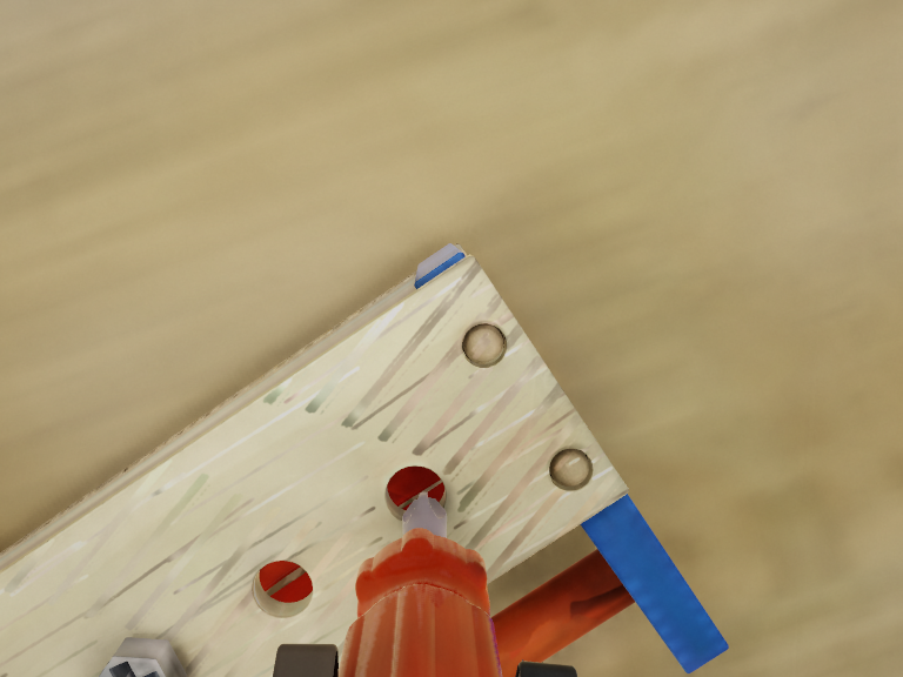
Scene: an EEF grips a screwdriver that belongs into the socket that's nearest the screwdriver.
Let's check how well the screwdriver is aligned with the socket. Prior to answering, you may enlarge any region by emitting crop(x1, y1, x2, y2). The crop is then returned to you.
crop(350, 430, 500, 580)
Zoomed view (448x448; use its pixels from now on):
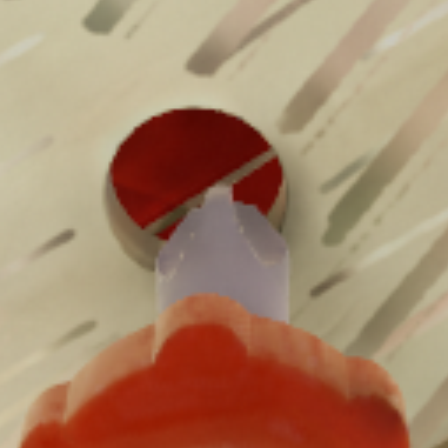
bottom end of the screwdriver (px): (223, 214)
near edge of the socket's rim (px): (196, 107)
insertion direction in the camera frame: [-0.03, -0.13, 0.99]
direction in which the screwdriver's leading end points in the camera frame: [-0.03, -0.13, 0.99]
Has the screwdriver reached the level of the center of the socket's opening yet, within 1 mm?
yes
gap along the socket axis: 0.1 mm
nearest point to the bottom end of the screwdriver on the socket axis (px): (195, 196)
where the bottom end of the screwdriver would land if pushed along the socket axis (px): (223, 213)
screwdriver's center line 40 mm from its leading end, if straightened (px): (223, 397)
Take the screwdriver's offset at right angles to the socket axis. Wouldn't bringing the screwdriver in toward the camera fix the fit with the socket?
Yes
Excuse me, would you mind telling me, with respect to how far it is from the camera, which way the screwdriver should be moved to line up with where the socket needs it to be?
Nearer the camera
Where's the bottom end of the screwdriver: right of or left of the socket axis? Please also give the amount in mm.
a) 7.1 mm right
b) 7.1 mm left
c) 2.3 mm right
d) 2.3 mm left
c
